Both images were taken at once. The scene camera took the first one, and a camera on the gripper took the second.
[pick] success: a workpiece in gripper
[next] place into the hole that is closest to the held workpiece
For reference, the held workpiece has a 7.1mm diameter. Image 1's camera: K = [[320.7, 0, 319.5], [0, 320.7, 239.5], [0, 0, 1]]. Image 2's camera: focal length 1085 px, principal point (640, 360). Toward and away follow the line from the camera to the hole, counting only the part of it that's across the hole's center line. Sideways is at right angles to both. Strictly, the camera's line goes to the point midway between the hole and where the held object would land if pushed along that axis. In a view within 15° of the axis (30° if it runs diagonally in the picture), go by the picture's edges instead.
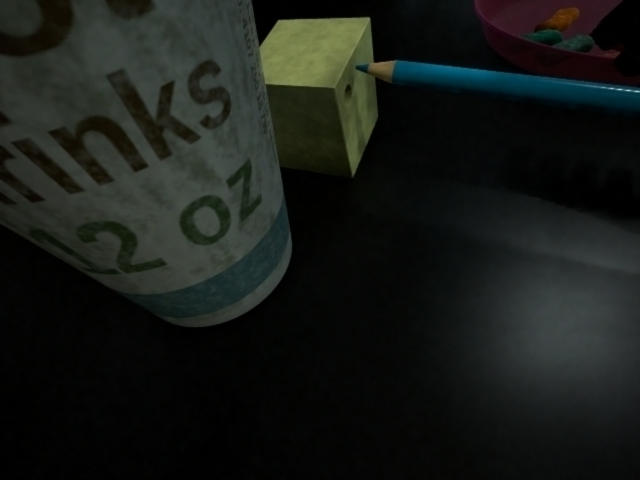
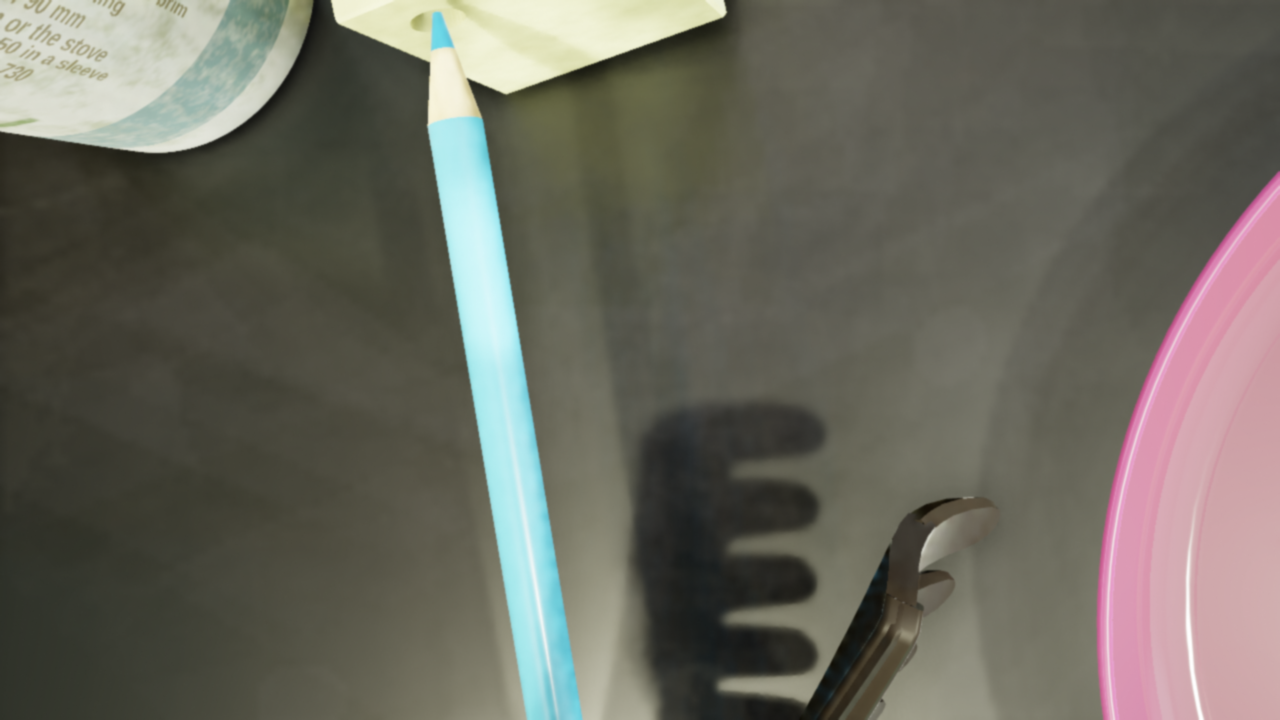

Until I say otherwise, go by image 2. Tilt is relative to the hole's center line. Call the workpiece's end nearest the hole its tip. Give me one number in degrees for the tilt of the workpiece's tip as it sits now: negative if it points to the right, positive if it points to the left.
-2.6°
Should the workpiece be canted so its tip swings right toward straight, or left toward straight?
Left
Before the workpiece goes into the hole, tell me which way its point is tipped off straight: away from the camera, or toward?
Toward
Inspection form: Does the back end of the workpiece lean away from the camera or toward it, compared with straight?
The back end leans 4.3° away from the camera.
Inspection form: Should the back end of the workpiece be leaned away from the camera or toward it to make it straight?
The back end should be leaned 4.3° toward the camera.
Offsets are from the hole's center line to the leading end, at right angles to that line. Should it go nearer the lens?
No
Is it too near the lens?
Yes
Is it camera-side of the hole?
Yes.
